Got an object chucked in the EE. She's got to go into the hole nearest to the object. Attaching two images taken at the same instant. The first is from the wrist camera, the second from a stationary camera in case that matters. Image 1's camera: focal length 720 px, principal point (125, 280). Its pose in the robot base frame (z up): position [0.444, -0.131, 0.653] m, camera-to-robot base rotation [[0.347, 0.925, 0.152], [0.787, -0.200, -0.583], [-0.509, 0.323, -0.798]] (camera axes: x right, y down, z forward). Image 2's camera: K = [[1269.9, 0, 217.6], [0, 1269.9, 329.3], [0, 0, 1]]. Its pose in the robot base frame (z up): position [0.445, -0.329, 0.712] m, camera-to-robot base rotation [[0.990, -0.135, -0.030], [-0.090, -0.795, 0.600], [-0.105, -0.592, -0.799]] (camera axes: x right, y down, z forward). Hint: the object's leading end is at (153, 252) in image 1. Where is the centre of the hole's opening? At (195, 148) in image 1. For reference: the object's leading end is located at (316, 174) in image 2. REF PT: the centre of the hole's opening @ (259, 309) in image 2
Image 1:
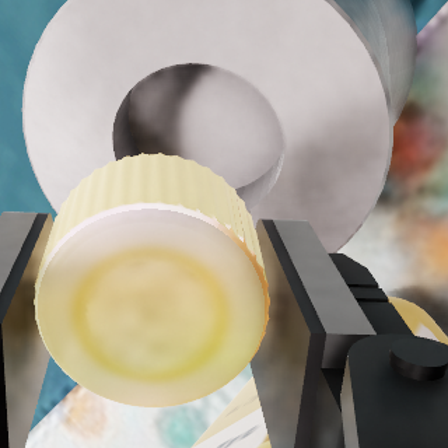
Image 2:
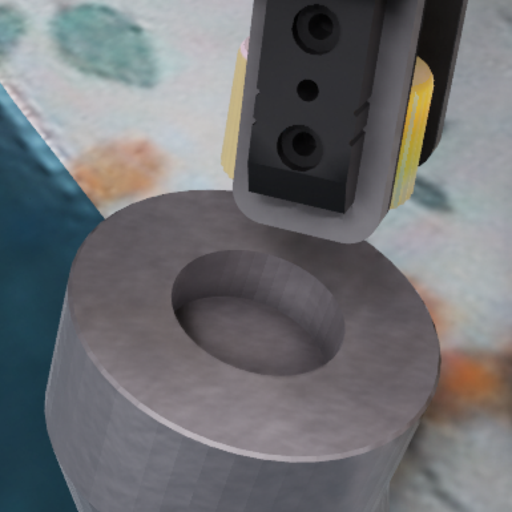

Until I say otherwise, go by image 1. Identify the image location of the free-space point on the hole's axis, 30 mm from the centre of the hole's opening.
(160, 237)
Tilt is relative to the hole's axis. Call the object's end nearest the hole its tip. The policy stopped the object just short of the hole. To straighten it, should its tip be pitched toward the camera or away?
Its tip should be pitched toward the camera.
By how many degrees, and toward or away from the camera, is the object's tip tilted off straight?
13.4 degrees, away from the camera.
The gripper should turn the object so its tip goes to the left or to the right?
So the tip goes to the right.
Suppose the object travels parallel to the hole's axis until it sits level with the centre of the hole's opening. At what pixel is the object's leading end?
(191, 156)
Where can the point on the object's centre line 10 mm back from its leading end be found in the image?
(151, 282)
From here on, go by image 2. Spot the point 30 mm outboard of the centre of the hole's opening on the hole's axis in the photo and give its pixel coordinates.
(305, 176)
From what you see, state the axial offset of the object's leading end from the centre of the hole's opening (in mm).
31.6 mm
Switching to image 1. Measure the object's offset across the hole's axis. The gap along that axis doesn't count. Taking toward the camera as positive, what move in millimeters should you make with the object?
1.8 mm
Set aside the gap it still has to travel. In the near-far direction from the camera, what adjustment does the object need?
Move it nearer the camera.
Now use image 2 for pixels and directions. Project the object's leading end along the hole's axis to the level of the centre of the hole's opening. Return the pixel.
(266, 315)
